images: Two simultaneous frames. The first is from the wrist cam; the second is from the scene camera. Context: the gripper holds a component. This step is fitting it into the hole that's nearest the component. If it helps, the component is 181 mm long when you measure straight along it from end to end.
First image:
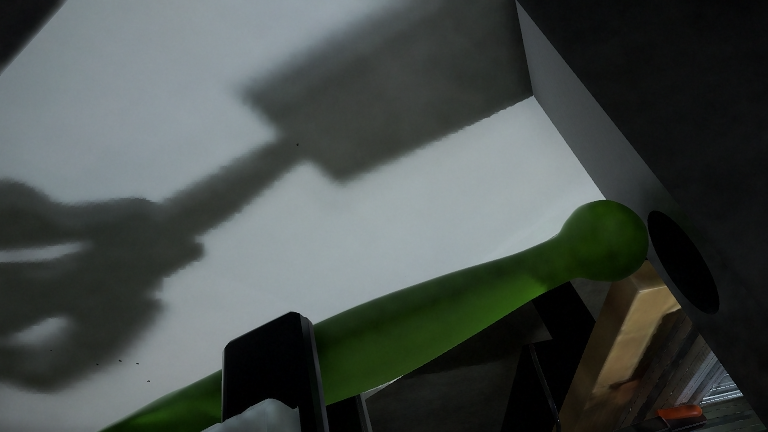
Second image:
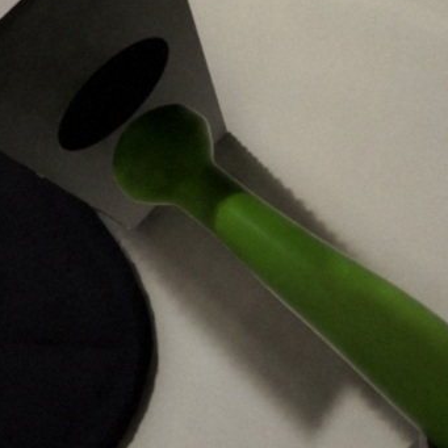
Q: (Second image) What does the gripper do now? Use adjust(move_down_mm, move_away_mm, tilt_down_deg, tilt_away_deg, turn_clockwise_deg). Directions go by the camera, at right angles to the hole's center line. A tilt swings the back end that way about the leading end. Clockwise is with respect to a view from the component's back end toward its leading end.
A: adjust(-2.3, -9.4, 0, -3, 0)
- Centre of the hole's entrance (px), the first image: (680, 262)
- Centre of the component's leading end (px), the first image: (644, 225)
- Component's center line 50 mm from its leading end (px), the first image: (428, 314)
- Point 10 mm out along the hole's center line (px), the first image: (633, 283)
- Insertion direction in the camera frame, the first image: [0.88, -0.45, -0.15]
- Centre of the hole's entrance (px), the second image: (116, 95)
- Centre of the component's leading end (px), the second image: (130, 125)
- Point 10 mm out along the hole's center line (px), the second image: (155, 130)
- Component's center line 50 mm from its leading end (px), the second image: (329, 307)
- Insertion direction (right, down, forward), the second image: [-0.73, -0.64, 0.24]
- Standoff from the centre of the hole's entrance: 2 mm
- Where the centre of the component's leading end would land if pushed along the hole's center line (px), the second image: (123, 118)
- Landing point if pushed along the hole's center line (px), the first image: (653, 221)
